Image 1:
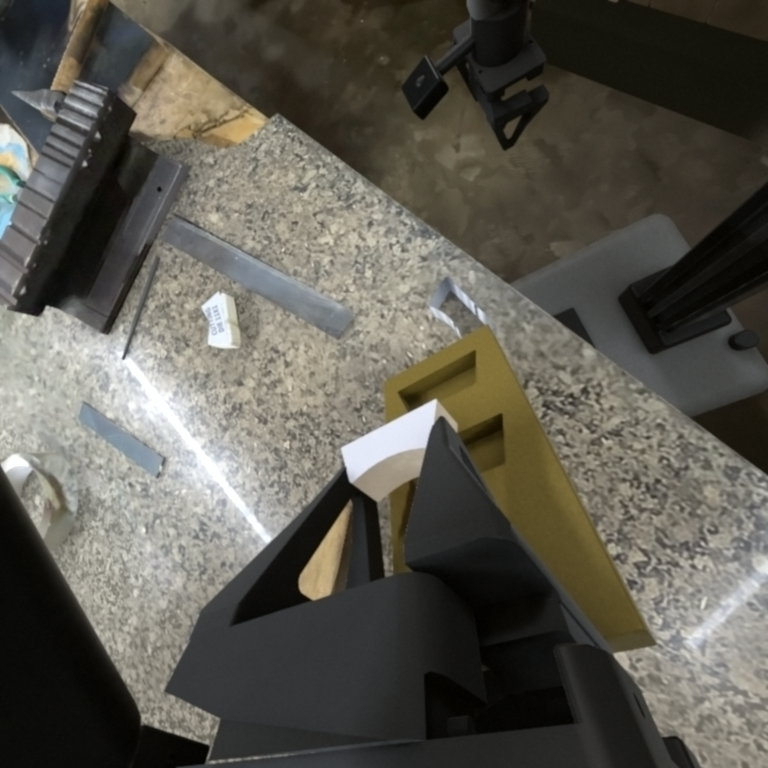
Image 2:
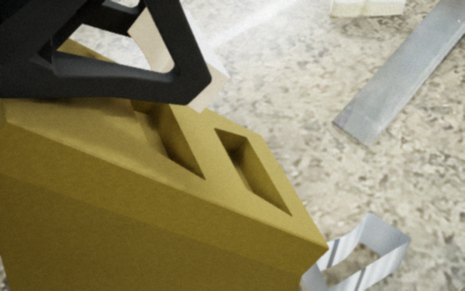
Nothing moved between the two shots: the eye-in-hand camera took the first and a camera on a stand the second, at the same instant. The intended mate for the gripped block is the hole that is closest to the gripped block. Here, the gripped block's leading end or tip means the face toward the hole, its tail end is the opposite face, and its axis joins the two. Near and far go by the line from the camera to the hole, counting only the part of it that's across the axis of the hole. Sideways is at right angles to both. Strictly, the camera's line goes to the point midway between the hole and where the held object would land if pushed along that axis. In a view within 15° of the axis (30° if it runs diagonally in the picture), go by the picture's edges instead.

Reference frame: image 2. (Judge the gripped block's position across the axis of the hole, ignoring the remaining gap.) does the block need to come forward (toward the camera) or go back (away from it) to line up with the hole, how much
forward, 7 mm
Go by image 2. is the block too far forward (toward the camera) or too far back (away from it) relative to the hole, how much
too far back, 7 mm
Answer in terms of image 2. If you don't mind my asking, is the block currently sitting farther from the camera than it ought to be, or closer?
farther
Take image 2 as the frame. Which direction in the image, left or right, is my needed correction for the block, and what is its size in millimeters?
Right, 14 mm
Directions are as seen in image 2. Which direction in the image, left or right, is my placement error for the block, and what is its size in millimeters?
Left, 14 mm
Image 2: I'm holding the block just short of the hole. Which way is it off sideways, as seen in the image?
Left.
